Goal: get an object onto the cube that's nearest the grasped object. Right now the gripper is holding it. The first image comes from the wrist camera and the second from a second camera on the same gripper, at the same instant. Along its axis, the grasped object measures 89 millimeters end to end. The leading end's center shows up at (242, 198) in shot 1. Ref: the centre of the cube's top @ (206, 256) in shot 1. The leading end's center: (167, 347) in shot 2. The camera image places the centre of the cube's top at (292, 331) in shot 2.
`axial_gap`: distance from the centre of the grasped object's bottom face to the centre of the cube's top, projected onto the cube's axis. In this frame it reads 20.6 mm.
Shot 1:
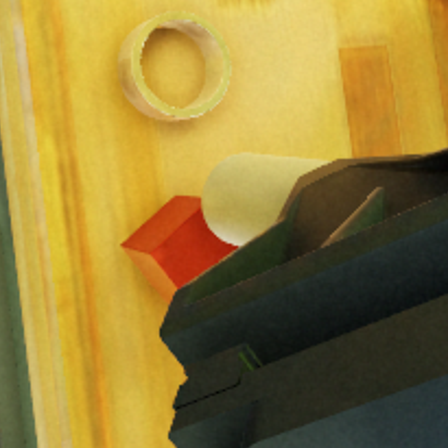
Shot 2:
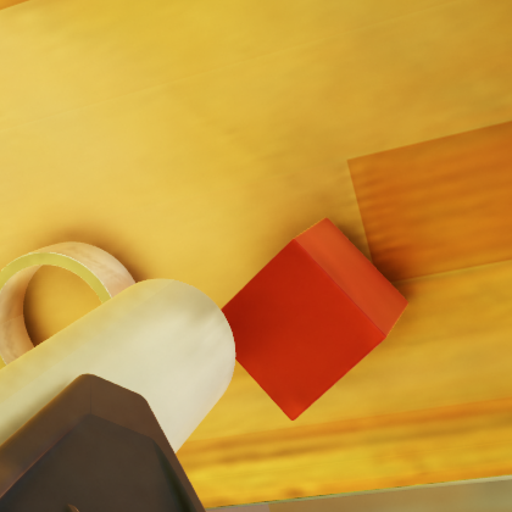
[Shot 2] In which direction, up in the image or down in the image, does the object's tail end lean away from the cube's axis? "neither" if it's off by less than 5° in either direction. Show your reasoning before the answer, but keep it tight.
Leading end at (167, 347)
20 mm back along its center line: (132, 378)
If it were straight, that would be at (125, 376)
The difference has a component of 1.2 px down in the image
At about 5.34 px/mm, that's 1.2 / 5.34 = 0.2 mm
Its tail end leans asin(0.2 / 20) = 1° that way, so its leading end points up in the image
So: neither
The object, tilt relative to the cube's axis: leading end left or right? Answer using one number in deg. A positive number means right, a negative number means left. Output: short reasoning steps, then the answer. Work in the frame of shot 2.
Leading end at (167, 347)
20 mm back along its center line: (132, 378)
If it were straight, that would be at (125, 376)
The difference has a component of 7.3 px right
At about 5.04 px/mm, that's 7.3 / 5.04 = 1.4 mm
Its tail end leans asin(1.4 / 20) = 4° that way, so its leading end points left
So: -4
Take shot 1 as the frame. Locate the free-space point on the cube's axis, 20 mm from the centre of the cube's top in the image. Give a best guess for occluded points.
(234, 262)
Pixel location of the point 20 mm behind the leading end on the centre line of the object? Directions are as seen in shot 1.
(273, 204)
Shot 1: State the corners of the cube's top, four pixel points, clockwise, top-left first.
(150, 254), (211, 196), (258, 258), (201, 318)
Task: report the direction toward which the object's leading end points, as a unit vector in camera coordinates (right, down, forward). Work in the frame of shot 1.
[-0.53, 0.04, 0.85]
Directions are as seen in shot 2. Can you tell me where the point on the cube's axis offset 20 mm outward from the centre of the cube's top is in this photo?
(264, 357)
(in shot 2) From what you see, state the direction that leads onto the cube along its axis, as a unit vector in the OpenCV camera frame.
[0.36, -0.09, 0.93]
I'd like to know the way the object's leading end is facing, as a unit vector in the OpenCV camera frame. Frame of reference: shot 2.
[0.29, -0.11, 0.95]
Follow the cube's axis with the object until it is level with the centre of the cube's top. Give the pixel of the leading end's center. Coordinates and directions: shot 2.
(203, 323)
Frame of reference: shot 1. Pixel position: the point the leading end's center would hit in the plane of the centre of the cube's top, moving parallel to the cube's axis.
(213, 196)
